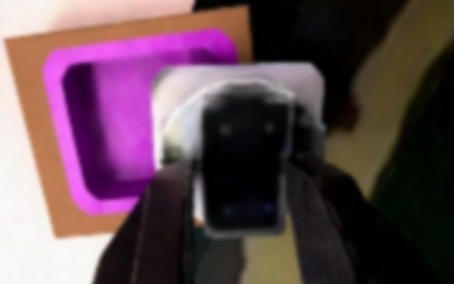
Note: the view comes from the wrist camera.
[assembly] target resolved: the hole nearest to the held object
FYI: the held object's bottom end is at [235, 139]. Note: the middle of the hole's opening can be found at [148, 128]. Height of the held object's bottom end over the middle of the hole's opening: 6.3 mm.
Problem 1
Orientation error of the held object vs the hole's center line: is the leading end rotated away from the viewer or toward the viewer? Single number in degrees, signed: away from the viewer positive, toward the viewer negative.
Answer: 0
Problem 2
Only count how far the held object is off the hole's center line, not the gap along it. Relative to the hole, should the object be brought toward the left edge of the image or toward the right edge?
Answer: It should be brought toward the left edge.
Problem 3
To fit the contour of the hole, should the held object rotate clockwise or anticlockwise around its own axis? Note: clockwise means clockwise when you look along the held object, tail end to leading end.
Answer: Anticlockwise
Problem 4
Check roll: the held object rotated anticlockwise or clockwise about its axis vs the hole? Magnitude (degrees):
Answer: Clockwise, 6°
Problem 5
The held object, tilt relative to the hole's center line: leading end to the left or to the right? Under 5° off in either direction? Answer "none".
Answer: none
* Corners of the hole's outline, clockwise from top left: [56, 65], [218, 44], [235, 188], [87, 202]
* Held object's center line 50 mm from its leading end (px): [260, 223]
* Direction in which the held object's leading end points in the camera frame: [-0.01, -0.30, 0.96]
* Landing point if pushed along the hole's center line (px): [235, 133]
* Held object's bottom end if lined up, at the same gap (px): [145, 134]
